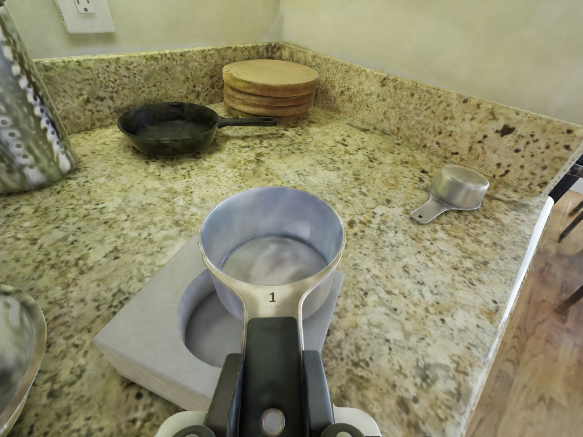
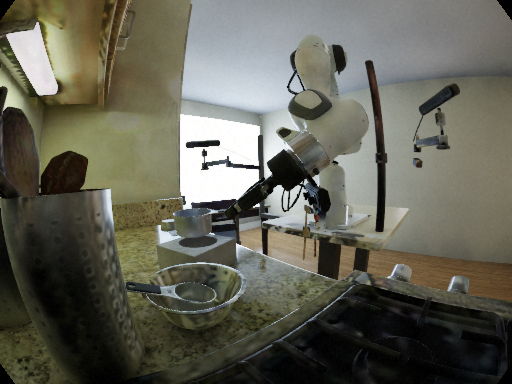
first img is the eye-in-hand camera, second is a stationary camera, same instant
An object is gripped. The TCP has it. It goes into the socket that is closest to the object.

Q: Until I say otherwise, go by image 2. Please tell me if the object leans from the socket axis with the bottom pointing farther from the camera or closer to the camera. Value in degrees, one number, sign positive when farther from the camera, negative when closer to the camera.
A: +3
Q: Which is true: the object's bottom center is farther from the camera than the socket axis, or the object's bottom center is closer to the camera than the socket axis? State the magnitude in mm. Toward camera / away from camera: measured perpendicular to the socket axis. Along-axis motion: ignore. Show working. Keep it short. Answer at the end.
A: Image 2: bottom at [194, 232], socket at [197, 241]
Image 1: bottom at [274, 275], socket at [241, 304]
Let g be the gap along the axis, d the offset away from image 2's camera, and s the offset to the right in image 2
s ≈ -6.3 mm
In image 2 it looks 20.6 mm out along the axis: 0.96 g + 0.29 d = 20.6
In image 1 it looks 23.8 mm across the axis (right is positive): 0.98 d + 0.22 s = 23.8
Solving: g = 13.7 mm, d = 25.7 mm
Final answer: Farther, 25.7 mm
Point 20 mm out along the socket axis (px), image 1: [240, 287]
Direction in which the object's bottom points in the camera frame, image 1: [-0.02, 0.76, 0.65]
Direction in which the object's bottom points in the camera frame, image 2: [0.04, 0.99, 0.13]
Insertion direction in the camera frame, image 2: [0.03, 1.00, 0.08]
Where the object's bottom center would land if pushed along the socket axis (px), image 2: [194, 238]
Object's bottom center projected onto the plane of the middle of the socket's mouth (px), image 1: [273, 286]
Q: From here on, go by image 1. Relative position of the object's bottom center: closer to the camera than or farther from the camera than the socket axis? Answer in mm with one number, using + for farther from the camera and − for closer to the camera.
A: +14.1
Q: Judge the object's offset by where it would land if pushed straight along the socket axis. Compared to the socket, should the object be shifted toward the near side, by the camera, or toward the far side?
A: Toward the near side, 14.1 mm.
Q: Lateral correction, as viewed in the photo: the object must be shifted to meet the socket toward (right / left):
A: Left
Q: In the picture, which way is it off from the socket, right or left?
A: right
